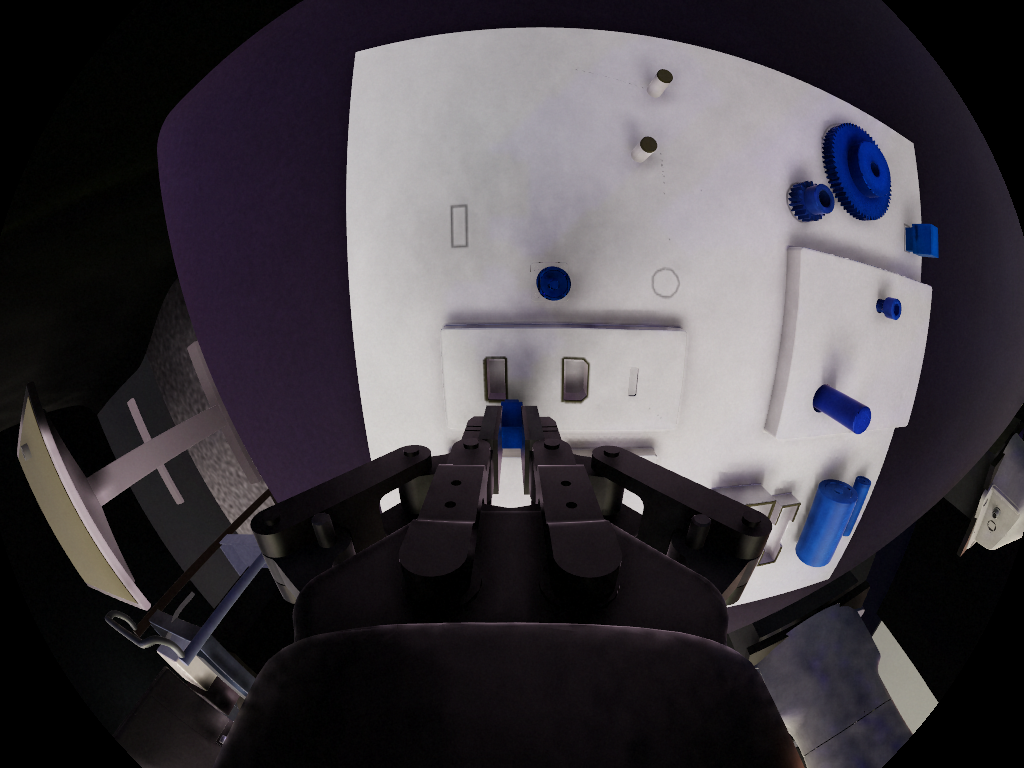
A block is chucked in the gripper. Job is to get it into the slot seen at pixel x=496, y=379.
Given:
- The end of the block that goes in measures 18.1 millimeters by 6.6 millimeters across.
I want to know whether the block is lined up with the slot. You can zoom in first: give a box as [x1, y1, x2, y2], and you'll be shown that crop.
[420, 300, 620, 500]
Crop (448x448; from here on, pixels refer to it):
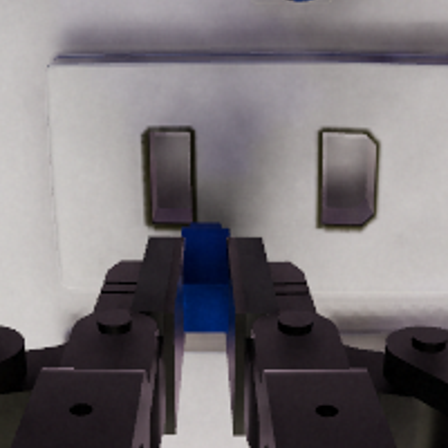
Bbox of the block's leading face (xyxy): [189, 221, 223, 303]
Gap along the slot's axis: 3.9 mm
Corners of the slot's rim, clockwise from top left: (147, 131), (189, 131), (192, 224), (151, 224)
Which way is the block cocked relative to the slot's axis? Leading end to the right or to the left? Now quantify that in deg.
Left, 2.6 degrees
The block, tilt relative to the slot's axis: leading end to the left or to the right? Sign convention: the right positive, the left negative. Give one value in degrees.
-2.6
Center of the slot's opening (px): (170, 178)
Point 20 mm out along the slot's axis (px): (159, 210)
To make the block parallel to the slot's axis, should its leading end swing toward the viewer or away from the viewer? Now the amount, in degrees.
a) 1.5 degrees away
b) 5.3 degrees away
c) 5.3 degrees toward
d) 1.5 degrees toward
c
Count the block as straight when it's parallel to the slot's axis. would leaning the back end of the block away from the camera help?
yes
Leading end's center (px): (207, 263)
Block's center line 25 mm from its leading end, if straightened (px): (199, 316)
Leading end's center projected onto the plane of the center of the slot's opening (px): (208, 256)
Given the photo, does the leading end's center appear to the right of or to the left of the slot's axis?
Right
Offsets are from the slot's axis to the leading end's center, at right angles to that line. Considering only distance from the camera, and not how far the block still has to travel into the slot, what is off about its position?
It is too far from the camera
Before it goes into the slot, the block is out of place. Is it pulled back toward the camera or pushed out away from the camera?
Pushed out
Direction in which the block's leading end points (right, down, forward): [-0.01, -0.22, 0.97]
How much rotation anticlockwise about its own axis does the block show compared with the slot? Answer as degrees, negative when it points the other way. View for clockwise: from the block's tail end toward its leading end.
0.9
